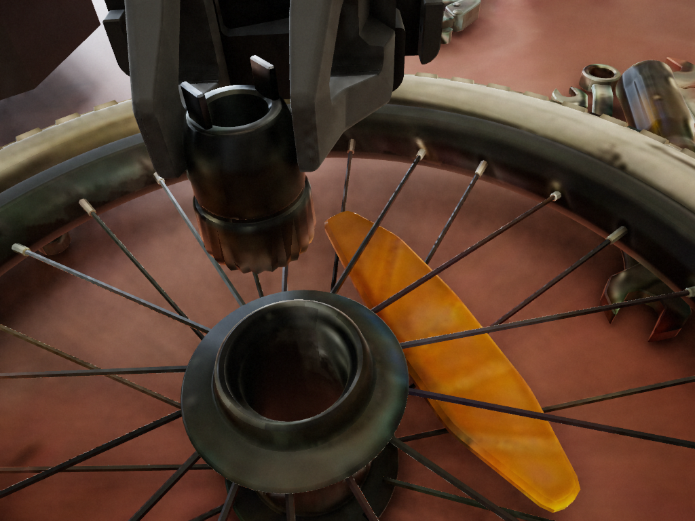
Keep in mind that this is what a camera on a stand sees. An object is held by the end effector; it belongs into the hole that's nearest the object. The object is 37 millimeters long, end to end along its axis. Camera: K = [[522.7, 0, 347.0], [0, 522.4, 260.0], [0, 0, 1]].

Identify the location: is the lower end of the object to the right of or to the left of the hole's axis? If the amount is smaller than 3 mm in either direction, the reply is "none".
none

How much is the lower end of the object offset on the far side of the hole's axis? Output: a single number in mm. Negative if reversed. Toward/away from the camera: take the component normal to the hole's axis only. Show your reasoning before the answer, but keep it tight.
Leading end at [261, 237], hole at [291, 357]
Gap along the axis ≈ 33.5 mm
Pushed straight in, it lands at [281, 329]
Its miss has a component of 28.7 px to the far side
Scale that way ≈ 3.22 px/mm
Offset = 28.7 / 3.22 = 8.9 mm
Answer: 8.9

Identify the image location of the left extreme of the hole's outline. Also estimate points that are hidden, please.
[222, 373]

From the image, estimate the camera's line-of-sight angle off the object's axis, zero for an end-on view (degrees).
47°

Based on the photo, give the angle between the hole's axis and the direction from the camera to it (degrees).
34°

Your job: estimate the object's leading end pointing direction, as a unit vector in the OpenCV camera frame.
[0.03, 0.69, 0.72]

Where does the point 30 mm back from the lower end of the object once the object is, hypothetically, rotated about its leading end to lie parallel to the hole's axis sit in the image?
[234, 113]
